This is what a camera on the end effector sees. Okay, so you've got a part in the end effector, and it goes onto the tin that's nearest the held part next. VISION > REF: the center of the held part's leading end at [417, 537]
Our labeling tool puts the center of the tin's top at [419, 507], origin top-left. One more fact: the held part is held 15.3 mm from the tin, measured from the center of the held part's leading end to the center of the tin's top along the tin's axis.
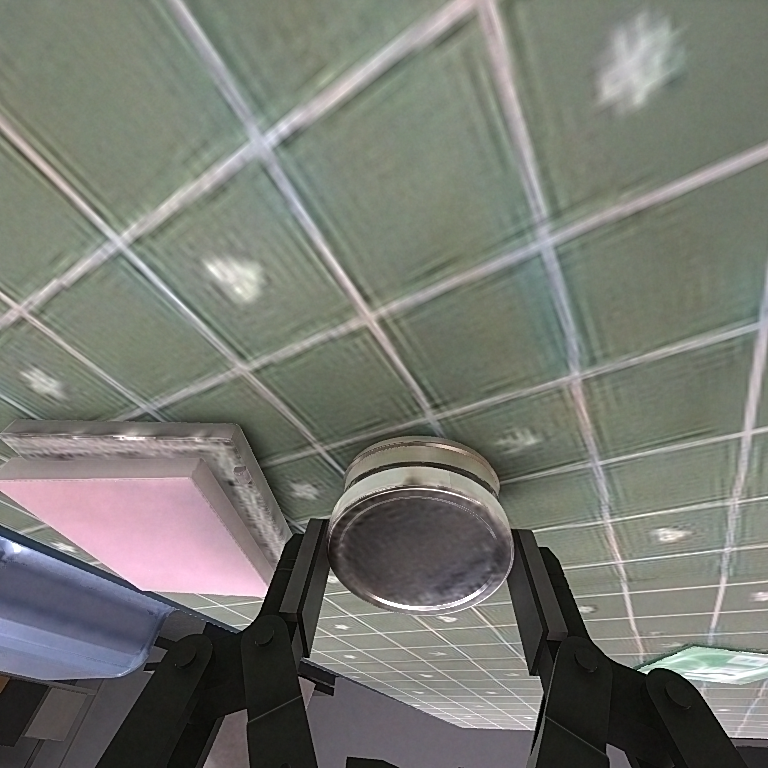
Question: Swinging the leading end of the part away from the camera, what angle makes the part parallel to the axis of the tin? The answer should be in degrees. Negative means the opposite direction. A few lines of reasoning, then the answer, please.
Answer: If it were straight, the part would be seen about 65° from end-on
It's seen about 48° from end-on
Its tail end leans 65 - 48 = 17° toward the camera, so its leading end points away from the camera
So: -17
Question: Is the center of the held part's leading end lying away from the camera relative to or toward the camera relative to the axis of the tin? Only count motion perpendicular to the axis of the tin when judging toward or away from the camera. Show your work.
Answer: Leading end at [417, 537], tin at [419, 507]
Gap along the axis ≈ 15.3 mm
Pushed straight on, it lands at [418, 500]
Its miss has a component of 6.9 px toward the camera
Scale that way ≈ 1.28 px/mm
Offset = 6.9 / 1.28 = 5.4 mm
So: toward
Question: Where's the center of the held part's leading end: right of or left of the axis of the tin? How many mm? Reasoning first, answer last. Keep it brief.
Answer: Leading end at [417, 537], tin at [419, 507]
Gap along the axis ≈ 15.3 mm
Pushed straight on, it lands at [418, 500]
Its miss has a component of 1.6 px left
Scale that way ≈ 2.46 px/mm
Offset = 1.6 / 2.46 = 0.7 mm
So: 0.7 mm left
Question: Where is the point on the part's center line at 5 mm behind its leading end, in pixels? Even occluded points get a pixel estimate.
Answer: [417, 548]
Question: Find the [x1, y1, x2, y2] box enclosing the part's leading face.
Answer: [329, 466, 509, 595]
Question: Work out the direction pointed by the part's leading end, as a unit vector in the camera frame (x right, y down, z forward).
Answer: [0.07, -0.44, 0.90]
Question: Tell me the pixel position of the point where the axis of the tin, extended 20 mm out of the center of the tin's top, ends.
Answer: [419, 556]
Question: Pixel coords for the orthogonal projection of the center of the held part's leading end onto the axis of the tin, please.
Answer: [419, 544]
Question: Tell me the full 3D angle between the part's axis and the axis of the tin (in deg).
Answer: 16
